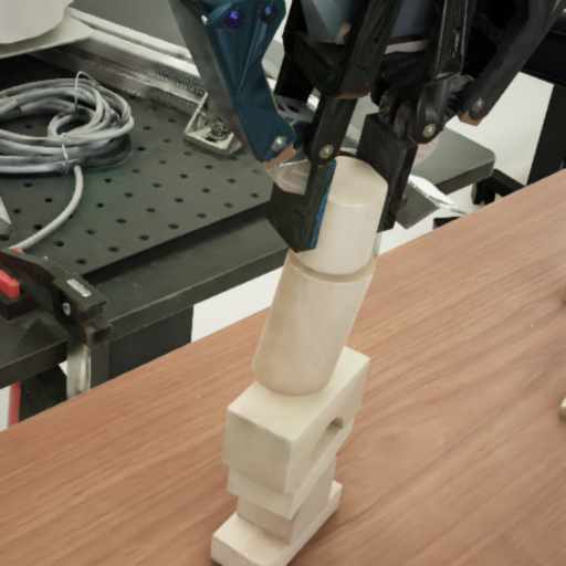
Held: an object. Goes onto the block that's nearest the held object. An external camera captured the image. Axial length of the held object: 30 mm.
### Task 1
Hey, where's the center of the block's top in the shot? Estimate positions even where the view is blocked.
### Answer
(332, 257)
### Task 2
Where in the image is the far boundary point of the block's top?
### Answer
(335, 234)
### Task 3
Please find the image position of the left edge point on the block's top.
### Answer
(287, 250)
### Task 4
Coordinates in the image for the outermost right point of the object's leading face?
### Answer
(370, 257)
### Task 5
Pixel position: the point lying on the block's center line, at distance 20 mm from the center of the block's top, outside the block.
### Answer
(340, 208)
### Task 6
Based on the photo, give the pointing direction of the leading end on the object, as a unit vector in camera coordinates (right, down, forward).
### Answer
[-0.15, 0.76, 0.64]
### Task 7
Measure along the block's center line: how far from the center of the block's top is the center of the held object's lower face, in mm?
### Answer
3 mm
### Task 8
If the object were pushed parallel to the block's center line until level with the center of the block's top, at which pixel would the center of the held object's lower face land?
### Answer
(328, 255)
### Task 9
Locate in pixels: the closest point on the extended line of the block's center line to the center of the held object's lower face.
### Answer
(333, 251)
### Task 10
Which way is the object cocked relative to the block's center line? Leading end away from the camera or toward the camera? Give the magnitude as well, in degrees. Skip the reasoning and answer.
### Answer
5 degrees away
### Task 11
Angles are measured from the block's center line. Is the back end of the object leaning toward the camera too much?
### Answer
Yes
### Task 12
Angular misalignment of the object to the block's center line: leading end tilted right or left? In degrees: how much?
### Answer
3 degrees left
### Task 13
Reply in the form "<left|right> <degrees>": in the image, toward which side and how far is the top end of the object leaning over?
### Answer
right 3
